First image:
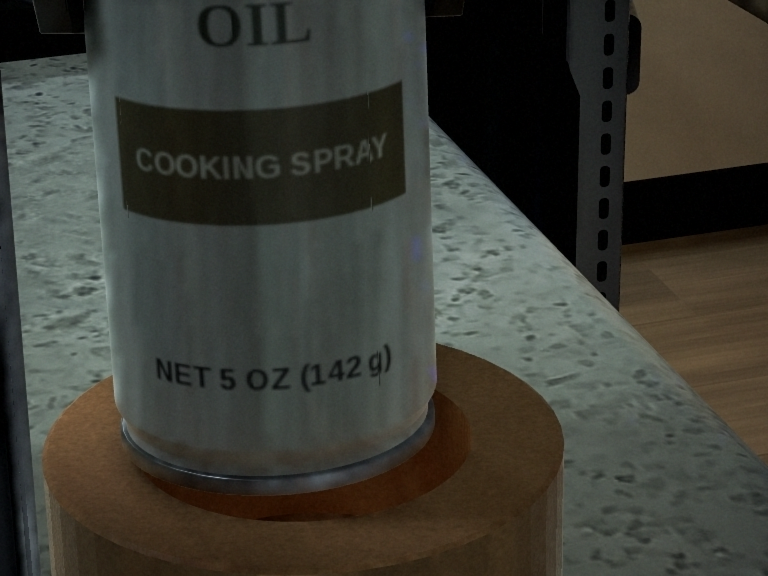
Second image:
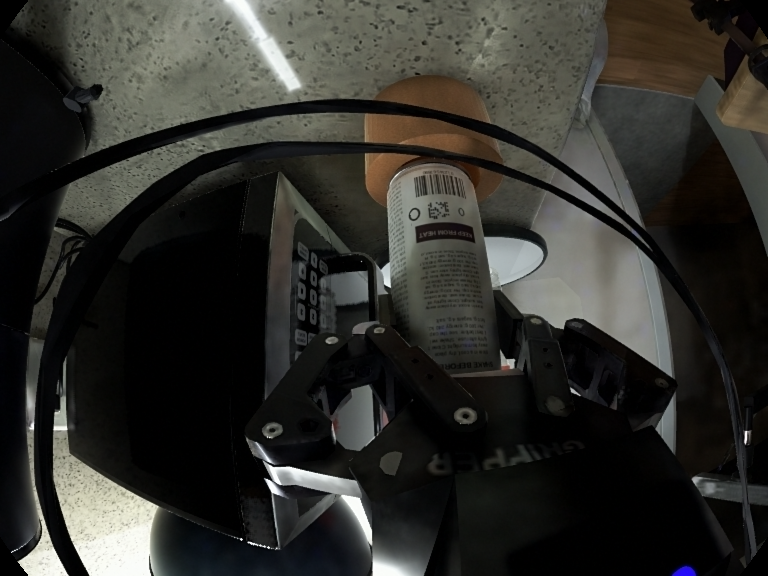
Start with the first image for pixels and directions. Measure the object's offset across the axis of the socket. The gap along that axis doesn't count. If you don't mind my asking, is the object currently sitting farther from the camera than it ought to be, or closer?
closer
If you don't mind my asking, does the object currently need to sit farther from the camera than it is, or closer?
farther
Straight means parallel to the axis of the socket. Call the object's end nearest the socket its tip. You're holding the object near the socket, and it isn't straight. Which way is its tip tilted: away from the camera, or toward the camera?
toward
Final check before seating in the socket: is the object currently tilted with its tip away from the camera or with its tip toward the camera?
It is tilted with its tip 3.5° toward the camera.
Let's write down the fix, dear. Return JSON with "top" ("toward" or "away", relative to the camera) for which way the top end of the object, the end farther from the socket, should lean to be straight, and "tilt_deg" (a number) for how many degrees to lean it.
{"top": "toward", "tilt_deg": 3.5}
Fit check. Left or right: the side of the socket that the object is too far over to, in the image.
Left
